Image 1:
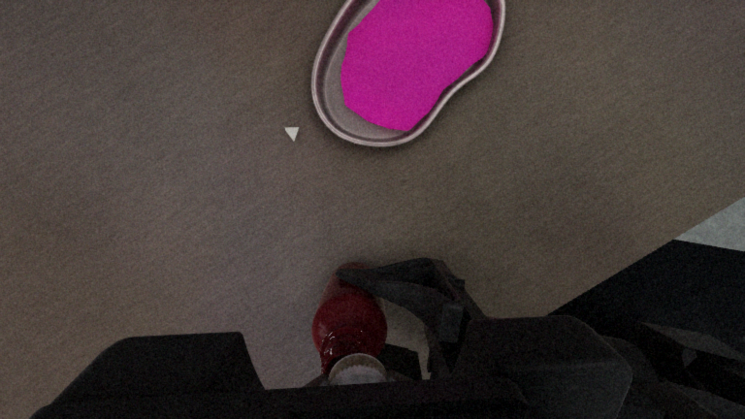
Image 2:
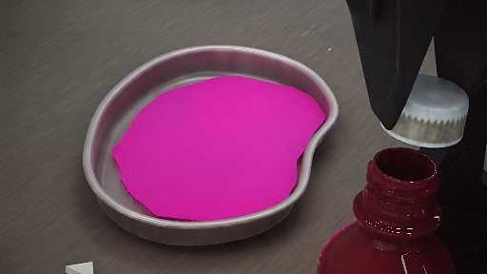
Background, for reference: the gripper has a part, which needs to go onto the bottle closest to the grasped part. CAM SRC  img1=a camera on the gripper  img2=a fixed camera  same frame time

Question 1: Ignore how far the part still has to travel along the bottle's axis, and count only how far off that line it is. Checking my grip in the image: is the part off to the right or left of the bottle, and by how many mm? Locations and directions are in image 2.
Right, 3.4 mm
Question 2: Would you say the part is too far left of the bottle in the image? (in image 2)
No
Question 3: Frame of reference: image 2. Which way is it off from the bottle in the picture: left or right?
Right
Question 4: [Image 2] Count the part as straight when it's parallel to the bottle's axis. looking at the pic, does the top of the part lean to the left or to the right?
right
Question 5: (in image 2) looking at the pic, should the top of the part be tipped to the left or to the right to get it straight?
left
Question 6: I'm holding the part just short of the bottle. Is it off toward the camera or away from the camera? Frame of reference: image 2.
It's off away from the camera.
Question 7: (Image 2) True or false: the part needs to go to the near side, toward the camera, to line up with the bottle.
True
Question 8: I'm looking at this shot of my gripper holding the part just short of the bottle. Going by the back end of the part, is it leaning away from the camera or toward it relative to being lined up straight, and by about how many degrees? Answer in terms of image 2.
Away from the camera, 3°
